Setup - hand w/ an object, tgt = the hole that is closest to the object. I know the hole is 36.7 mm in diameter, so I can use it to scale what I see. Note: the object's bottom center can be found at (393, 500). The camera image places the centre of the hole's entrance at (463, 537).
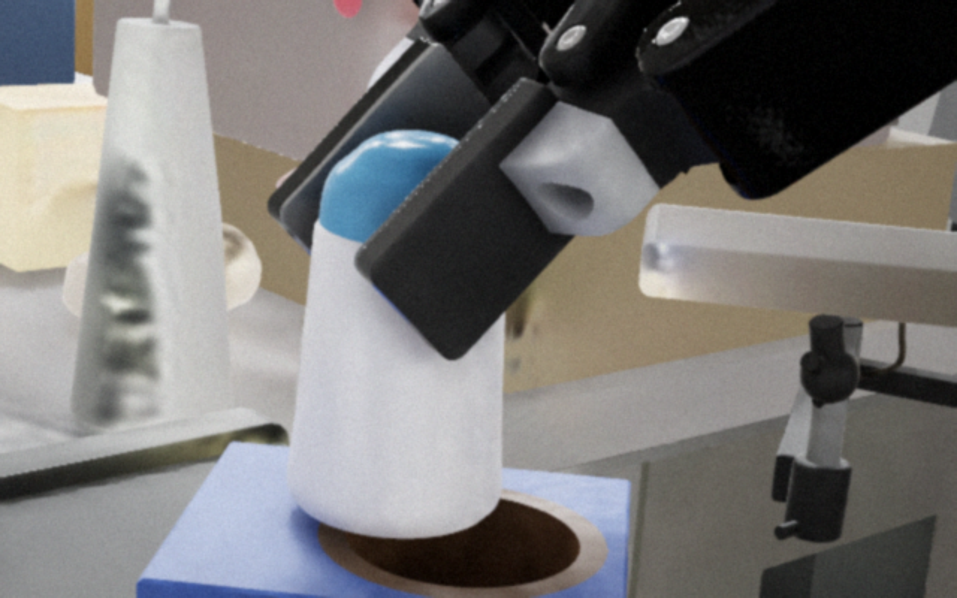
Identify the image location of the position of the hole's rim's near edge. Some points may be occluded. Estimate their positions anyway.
(462, 587)
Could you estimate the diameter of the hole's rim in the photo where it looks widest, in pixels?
235 px
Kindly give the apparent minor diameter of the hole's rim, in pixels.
94 px
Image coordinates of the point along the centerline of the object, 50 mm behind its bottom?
(413, 198)
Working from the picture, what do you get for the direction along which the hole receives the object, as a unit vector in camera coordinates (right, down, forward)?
[-0.07, 0.96, 0.27]
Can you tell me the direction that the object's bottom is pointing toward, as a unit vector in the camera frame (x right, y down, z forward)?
[-0.08, 0.95, 0.29]
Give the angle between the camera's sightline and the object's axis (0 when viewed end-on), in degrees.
66°
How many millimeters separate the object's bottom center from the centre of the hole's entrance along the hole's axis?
2 mm
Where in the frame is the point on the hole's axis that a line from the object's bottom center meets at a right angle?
(463, 525)
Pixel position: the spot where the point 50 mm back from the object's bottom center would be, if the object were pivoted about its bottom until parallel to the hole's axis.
(410, 196)
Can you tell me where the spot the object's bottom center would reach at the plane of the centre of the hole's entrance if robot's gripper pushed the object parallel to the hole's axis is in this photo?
(392, 511)
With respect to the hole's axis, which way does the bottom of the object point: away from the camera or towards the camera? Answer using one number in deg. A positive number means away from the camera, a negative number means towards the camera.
1
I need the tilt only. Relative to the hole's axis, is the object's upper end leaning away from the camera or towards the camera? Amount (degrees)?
Towards, 1°
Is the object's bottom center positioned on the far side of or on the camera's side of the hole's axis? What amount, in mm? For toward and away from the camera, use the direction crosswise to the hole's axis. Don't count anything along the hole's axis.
Far side, 9 mm
